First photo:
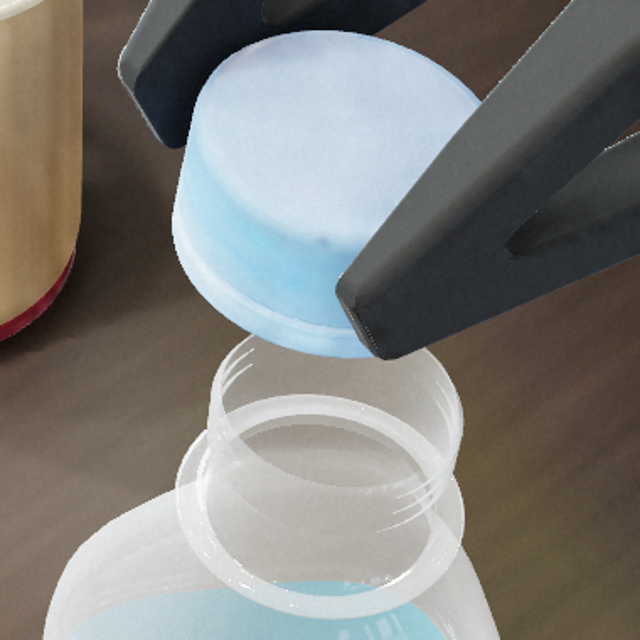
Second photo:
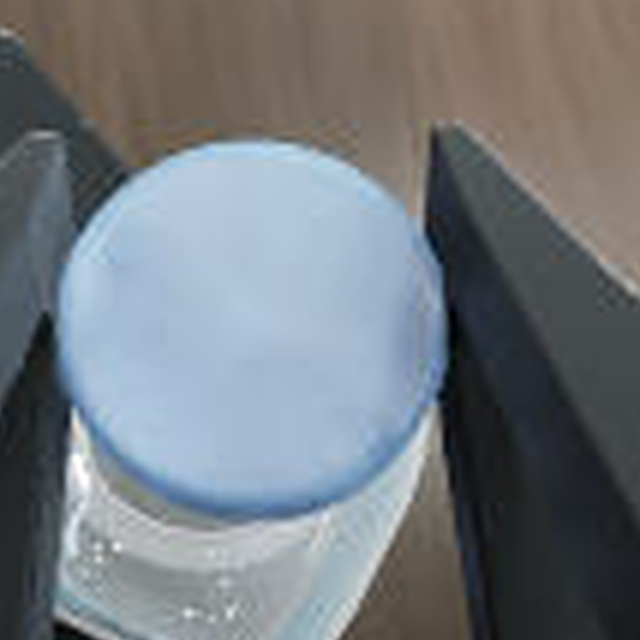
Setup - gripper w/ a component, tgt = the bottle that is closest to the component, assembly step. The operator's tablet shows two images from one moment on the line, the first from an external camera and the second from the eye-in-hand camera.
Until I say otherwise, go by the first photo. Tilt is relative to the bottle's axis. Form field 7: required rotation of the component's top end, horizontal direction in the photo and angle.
Left, 3°
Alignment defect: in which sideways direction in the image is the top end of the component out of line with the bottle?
Right
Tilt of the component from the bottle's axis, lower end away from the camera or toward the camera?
Away
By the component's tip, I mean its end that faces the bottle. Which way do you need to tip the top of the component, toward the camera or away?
away
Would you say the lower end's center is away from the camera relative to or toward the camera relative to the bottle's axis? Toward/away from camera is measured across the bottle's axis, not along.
Away
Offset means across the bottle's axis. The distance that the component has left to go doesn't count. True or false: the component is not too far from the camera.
False
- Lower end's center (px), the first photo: (324, 246)
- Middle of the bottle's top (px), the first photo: (340, 400)
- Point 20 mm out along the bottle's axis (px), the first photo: (368, 261)
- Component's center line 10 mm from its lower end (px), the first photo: (343, 173)
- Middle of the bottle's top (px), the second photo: (205, 410)
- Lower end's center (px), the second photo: (254, 352)
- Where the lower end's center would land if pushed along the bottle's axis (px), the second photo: (244, 386)
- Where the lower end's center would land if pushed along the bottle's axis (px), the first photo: (298, 387)
